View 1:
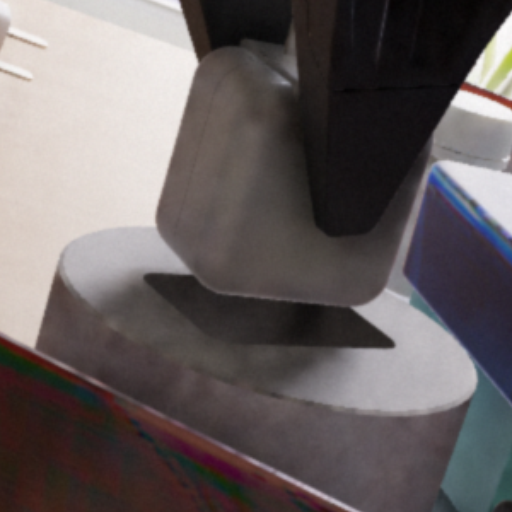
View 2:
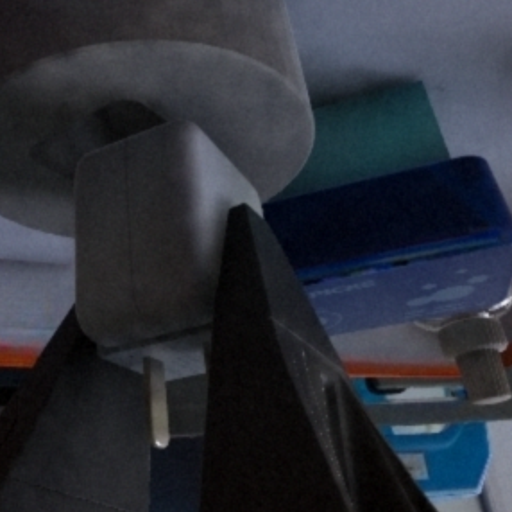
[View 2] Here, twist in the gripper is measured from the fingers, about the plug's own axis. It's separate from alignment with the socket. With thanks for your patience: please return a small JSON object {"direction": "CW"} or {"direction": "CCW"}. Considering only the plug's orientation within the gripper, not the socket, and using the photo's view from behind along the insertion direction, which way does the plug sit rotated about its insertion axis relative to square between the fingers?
{"direction": "CW"}

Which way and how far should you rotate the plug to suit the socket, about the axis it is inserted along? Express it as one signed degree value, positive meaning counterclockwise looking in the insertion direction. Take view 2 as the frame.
+8°

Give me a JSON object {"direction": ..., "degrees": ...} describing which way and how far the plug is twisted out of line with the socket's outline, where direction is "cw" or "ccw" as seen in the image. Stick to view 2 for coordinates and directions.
{"direction": "cw", "degrees": 8}

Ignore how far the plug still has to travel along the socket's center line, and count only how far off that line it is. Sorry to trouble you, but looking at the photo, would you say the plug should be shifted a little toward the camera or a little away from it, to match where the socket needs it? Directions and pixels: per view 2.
away

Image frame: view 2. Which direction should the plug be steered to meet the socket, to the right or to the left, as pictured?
It should be steered to the left.

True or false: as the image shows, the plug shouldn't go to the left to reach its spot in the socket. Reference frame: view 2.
False

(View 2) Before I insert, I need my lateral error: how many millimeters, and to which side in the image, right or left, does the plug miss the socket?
7.7 mm, right
